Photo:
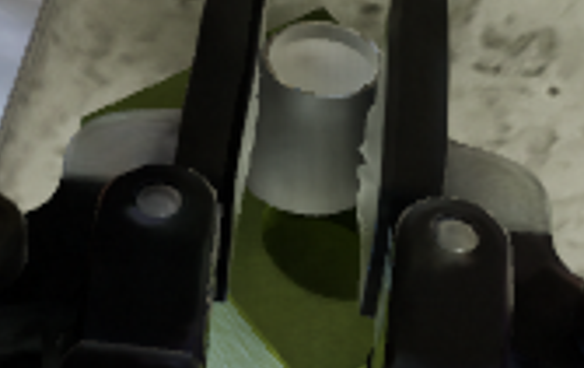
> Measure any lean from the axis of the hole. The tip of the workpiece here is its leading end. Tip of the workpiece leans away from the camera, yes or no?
No
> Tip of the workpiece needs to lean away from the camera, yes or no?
Yes
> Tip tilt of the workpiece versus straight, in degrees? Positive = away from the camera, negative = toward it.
-7°
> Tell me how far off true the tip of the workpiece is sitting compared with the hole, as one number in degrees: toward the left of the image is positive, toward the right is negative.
-10°
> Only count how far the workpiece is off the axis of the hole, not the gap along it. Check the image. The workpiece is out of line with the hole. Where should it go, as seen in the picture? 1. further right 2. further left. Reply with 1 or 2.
1
